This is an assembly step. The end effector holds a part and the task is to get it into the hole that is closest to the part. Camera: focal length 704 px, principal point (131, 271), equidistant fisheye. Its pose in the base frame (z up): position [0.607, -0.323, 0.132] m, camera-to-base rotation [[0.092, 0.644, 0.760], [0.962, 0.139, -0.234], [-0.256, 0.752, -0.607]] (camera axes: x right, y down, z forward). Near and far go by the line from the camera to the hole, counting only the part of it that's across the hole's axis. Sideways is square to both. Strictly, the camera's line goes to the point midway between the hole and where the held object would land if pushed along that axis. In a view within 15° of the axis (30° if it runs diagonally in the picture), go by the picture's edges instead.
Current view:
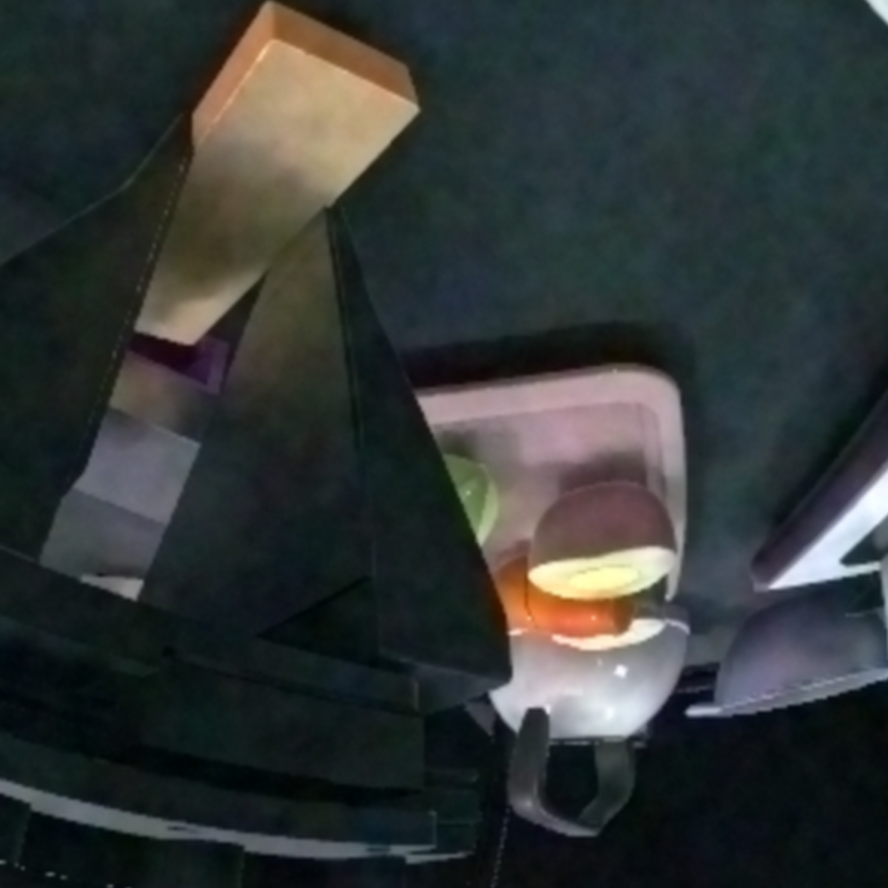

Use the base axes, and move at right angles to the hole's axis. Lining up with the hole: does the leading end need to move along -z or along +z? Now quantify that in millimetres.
+z, 3.7 mm
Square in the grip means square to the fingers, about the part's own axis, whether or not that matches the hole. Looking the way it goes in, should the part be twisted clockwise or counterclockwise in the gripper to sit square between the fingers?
It should be twisted clockwise in the gripper.
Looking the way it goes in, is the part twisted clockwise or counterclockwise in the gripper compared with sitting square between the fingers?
It's twisted counterclockwise in the gripper.
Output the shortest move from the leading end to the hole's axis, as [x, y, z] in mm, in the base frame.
[2.8, 5.1, 3.7]
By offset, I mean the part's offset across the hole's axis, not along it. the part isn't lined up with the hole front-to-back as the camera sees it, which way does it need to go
forward, toward the camera
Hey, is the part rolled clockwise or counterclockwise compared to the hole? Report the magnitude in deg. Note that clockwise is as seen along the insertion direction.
counterclockwise, 10.5 degrees
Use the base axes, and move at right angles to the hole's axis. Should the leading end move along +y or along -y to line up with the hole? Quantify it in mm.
+y, 5.1 mm
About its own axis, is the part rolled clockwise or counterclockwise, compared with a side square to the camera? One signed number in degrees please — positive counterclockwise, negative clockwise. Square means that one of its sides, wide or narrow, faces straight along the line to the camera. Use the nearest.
+28.1
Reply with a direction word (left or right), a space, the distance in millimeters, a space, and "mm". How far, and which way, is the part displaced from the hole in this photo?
left 6.7 mm
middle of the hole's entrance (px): (158, 339)
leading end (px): (140, 312)
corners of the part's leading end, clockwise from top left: (88, 278), (193, 308), (191, 346), (83, 316)
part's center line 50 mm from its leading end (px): (259, 164)
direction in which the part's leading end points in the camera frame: [-0.36, 0.51, 0.78]
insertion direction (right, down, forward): [-0.38, 0.50, 0.78]
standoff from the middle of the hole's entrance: 0.8 mm
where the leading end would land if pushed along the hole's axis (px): (139, 314)
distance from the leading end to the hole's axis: 6.9 mm
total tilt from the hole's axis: 1.1 degrees
